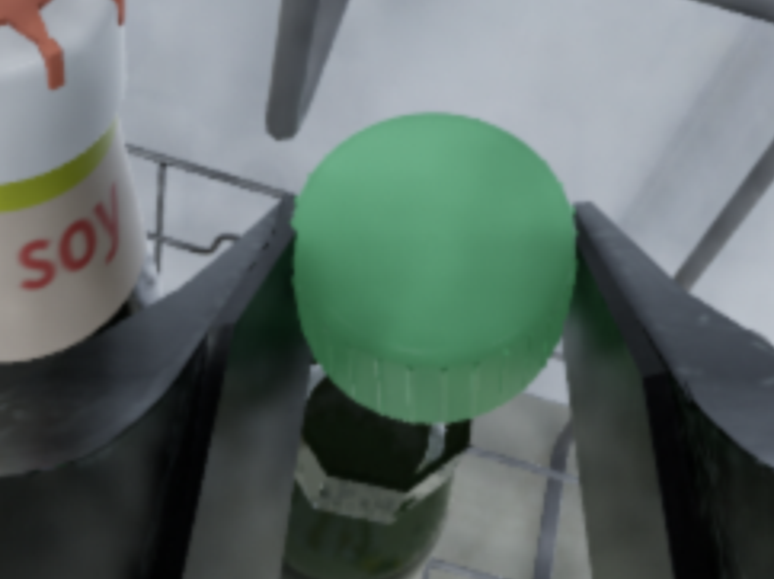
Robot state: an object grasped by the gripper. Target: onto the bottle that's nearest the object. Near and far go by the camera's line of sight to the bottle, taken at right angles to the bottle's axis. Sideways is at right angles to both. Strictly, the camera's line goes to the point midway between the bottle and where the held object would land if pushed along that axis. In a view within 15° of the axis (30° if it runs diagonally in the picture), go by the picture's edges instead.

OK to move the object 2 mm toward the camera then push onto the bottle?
Not yet. Tilt the object's tail end 10.5 deg right and 4.2 deg away from the camera, pivoting on its leading end. Then make that move, and slide it straight on.
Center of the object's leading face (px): (432, 290)
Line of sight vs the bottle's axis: 24.4 deg
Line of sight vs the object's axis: 27.6 deg
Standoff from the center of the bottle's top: 28 mm
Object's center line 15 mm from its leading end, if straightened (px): (456, 234)
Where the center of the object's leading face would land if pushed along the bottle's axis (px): (396, 376)
